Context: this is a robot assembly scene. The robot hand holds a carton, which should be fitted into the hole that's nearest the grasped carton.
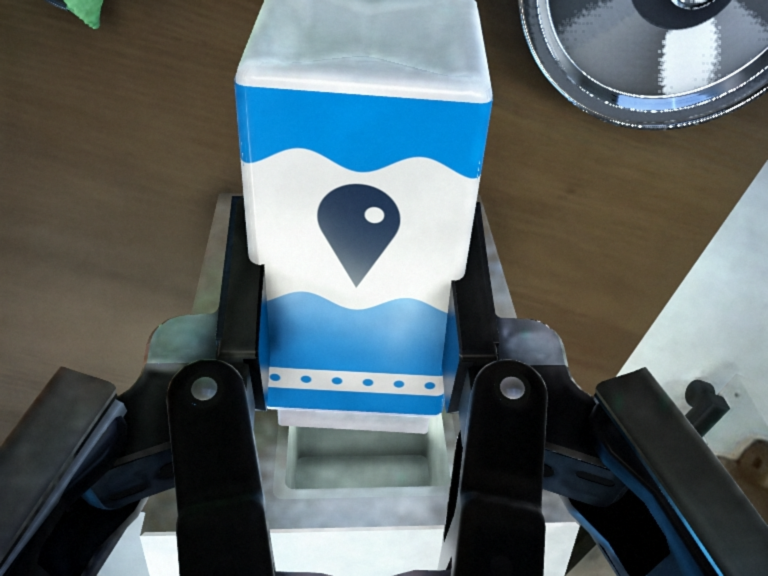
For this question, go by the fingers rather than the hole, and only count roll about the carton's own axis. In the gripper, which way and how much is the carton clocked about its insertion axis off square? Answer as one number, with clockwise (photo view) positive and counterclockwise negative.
5°
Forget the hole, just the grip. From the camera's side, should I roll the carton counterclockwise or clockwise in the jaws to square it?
counterclockwise
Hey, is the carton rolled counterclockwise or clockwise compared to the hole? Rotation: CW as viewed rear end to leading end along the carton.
Clockwise
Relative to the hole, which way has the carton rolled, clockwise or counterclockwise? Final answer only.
Clockwise
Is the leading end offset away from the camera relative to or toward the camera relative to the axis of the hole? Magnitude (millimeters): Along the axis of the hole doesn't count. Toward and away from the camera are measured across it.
Toward, 4.6 mm
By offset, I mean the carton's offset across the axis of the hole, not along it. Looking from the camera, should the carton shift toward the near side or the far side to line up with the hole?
Far side
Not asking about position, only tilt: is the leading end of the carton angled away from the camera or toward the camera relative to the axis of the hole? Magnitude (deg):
Away, 4°
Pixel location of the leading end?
(353, 427)
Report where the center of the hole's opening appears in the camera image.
(366, 425)
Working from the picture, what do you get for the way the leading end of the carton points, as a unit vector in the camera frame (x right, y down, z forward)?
[-0.05, 0.75, 0.66]
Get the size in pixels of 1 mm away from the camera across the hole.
2.8
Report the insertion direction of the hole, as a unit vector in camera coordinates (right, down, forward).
[-0.04, 0.80, 0.60]
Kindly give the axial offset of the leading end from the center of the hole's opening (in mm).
4.3 mm
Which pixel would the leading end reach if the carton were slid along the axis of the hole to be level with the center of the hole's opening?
(352, 438)
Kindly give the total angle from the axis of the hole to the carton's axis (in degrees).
4°
